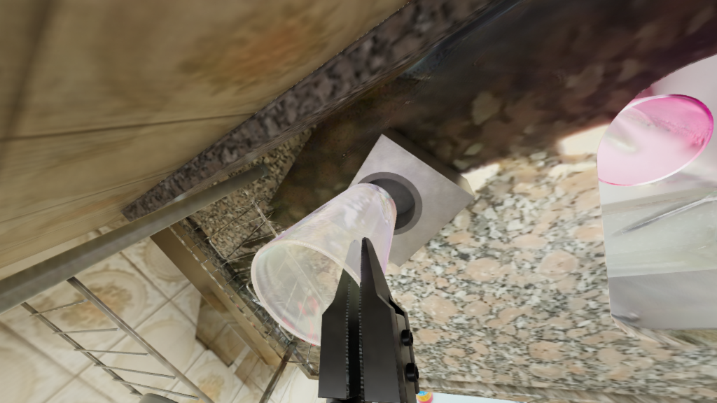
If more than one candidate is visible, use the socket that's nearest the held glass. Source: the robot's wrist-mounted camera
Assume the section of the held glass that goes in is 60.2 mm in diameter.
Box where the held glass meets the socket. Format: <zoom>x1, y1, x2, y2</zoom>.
<zoom>240, 110, 500, 370</zoom>
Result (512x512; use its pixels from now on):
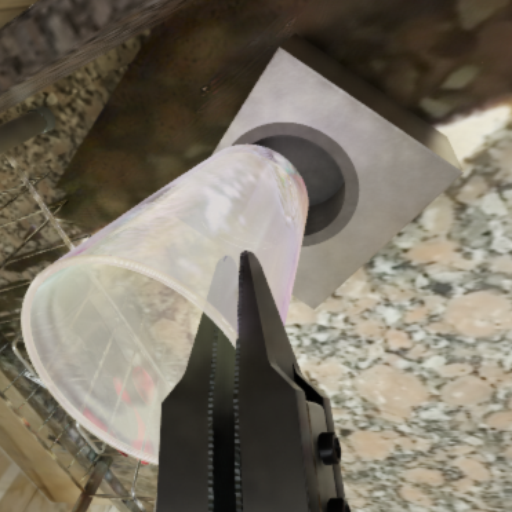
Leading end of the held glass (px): (252, 196)
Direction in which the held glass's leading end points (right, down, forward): [0.32, -0.37, 0.87]

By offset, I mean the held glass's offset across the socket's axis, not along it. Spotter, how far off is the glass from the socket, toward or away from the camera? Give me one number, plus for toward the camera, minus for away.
+2.3 mm
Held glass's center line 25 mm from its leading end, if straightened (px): (238, 223)
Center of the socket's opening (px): (286, 189)

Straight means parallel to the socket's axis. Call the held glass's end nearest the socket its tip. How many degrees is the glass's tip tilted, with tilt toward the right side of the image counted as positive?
3°

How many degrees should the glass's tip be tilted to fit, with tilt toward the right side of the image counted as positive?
-3°
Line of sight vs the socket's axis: 29°
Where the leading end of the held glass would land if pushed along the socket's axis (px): (263, 175)

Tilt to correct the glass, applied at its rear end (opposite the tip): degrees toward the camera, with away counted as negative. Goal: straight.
-3°
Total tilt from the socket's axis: 4°
